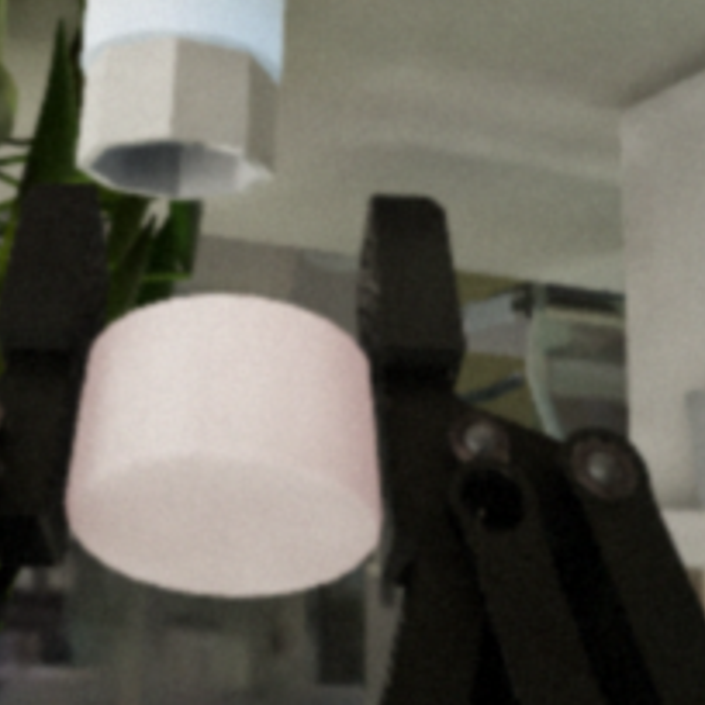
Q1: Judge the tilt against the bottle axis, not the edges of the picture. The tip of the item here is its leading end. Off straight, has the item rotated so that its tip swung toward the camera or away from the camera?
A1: Away from the camera

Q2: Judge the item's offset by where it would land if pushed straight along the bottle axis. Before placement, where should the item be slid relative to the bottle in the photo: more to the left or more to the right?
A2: It should be slid more to the left.

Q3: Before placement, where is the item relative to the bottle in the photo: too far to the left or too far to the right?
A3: It's too far to the right.

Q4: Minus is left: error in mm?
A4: 7.3 mm

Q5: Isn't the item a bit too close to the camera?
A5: Yes

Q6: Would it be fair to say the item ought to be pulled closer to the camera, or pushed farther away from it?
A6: pushed
